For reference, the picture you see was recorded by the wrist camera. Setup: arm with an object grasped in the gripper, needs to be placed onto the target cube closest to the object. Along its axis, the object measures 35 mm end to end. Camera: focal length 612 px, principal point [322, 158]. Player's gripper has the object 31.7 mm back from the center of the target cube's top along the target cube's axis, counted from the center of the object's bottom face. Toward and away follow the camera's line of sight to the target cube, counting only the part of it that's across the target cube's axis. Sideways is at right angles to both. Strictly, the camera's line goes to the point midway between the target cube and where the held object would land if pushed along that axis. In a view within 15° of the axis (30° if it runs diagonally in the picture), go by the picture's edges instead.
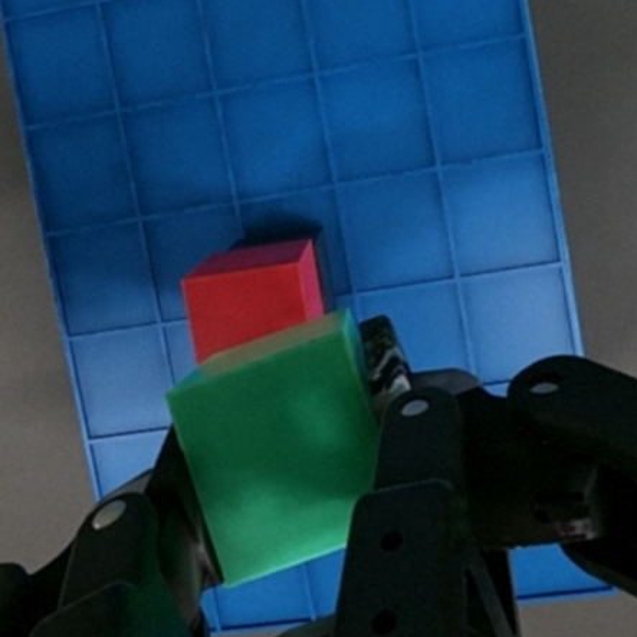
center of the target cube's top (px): [249, 329]
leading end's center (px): [303, 403]
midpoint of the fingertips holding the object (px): [294, 385]
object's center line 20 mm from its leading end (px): [294, 430]
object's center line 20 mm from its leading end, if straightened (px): [292, 448]
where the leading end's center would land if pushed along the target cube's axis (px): [316, 352]
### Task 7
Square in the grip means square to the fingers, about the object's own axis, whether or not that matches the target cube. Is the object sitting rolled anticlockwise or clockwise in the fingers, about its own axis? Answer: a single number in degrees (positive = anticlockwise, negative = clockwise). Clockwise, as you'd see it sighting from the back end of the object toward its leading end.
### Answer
-2
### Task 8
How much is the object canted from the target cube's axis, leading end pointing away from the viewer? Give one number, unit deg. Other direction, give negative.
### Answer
10
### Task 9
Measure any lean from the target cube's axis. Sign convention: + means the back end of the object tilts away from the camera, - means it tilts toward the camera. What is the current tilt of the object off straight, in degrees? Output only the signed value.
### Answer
-10
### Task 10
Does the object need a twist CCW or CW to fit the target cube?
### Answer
It needs an 11° twist CW.
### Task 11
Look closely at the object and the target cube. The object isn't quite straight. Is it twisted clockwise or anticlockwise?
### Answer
anticlockwise
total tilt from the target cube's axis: 10°
